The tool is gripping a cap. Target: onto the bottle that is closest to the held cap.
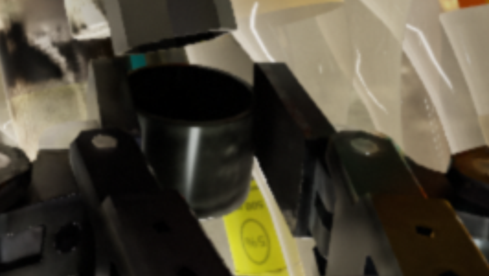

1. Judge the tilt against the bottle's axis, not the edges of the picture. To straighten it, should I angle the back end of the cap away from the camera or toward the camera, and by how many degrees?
Toward the camera, 28 degrees

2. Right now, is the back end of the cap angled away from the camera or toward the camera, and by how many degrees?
Away from the camera, 28 degrees

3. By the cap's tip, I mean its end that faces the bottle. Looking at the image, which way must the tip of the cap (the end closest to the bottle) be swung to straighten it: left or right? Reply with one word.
left

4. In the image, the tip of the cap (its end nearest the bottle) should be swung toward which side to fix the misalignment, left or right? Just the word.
left
